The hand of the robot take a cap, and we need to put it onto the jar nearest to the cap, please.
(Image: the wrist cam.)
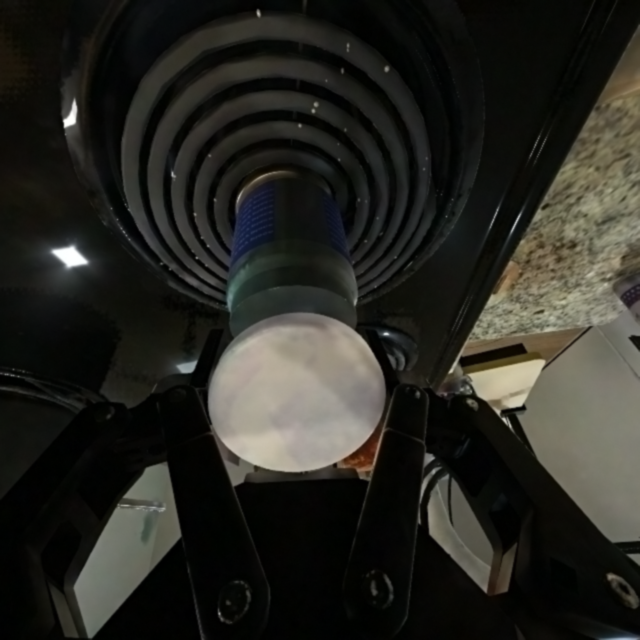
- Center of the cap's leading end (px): (298,389)
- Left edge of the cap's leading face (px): (213,393)
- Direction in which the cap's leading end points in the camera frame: [-0.08, -0.35, 0.93]
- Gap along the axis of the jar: 29.8 mm
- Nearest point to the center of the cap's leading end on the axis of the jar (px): (296,389)
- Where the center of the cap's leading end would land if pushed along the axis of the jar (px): (295,328)
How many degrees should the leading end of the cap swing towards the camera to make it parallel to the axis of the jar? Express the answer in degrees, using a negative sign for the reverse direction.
33
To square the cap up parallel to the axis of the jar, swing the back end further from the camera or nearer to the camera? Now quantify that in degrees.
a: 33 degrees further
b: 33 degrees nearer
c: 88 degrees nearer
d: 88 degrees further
a
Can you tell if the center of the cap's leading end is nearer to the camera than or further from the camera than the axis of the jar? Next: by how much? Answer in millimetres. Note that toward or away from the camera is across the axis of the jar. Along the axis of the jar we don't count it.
Nearer, 0.2 mm
